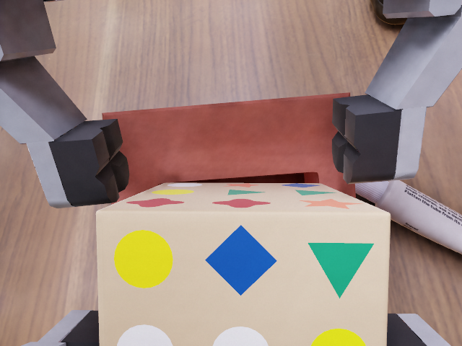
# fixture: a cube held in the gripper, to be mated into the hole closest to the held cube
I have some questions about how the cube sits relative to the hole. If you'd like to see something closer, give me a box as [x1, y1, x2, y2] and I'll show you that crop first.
[100, 66, 380, 346]
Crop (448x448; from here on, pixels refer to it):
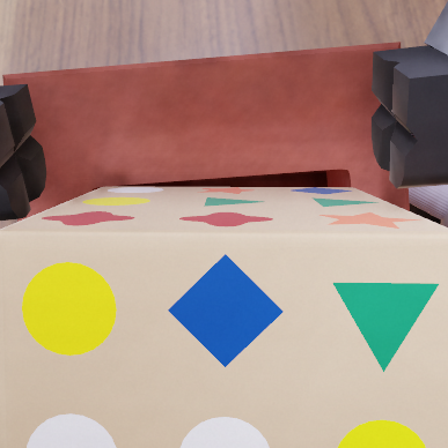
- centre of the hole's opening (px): (228, 304)
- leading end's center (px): (227, 311)
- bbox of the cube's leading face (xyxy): [100, 185, 356, 434]
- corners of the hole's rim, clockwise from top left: (90, 187), (350, 168), (365, 420), (113, 434)
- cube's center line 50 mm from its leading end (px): (225, 433)
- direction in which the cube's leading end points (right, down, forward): [0.04, -0.07, 1.00]
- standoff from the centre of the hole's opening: 1.9 mm
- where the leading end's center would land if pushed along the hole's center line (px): (227, 308)
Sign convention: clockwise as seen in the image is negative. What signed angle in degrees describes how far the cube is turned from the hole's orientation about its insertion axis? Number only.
-4
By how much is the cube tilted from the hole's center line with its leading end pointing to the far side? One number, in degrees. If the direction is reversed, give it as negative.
0
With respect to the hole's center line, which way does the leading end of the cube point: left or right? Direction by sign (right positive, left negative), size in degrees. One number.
0
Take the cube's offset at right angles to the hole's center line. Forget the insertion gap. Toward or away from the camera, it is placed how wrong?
Too far away from the camera
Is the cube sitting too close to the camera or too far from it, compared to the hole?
Too far
